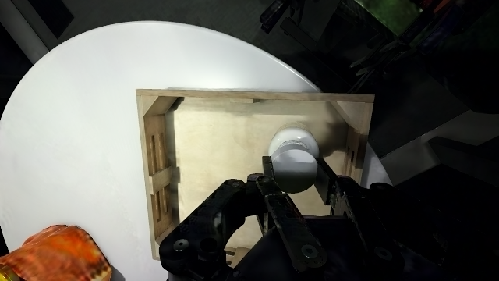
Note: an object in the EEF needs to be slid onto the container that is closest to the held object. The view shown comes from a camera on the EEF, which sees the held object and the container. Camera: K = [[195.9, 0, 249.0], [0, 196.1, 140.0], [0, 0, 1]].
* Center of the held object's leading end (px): (291, 166)
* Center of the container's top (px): (292, 160)
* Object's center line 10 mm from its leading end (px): (293, 171)
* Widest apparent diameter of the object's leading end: 48 px
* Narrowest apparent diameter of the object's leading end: 42 px
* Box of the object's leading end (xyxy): [267, 144, 315, 186]
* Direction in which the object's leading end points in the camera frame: [0.02, -0.32, 0.95]

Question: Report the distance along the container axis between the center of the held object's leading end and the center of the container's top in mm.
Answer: Can't tell exactly at this size: probably 13 to 34 mm. A closer look would help.
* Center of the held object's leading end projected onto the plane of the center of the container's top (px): (291, 155)
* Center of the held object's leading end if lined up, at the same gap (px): (292, 171)

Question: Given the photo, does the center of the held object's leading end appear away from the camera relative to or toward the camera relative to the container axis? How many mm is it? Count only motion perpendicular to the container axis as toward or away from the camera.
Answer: Toward, 4 mm

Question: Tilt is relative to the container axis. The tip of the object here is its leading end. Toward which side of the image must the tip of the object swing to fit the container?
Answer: Right

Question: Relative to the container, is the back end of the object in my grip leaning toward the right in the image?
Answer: Yes
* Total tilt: 13 deg
